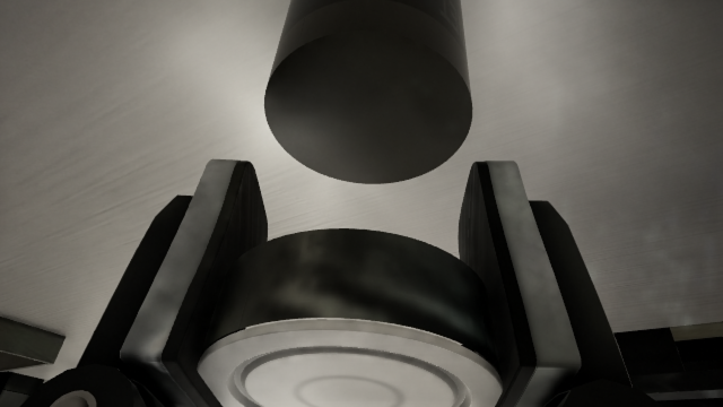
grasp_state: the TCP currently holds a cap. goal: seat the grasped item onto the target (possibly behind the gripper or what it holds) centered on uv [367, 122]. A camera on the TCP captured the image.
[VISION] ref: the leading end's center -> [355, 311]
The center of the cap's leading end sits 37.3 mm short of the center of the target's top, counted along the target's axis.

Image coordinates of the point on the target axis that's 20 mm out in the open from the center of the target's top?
[360, 206]
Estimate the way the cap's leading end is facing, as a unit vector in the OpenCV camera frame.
[0.06, -0.73, 0.68]
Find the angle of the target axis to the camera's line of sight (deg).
45.0°
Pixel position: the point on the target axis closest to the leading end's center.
[352, 303]
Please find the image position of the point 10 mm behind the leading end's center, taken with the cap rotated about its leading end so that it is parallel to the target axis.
[349, 380]
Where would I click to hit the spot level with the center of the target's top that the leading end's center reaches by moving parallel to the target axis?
[368, 134]
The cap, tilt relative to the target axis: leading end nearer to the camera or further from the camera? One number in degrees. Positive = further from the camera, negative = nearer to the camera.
8.2
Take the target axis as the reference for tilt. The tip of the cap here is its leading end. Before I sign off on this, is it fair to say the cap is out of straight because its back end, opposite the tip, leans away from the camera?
No
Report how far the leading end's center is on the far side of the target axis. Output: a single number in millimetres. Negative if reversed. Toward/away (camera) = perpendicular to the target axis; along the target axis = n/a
3.5
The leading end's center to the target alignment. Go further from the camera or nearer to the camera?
nearer
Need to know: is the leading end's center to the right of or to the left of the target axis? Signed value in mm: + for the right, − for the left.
0.4
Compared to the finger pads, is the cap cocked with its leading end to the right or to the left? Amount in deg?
right, 1.1°
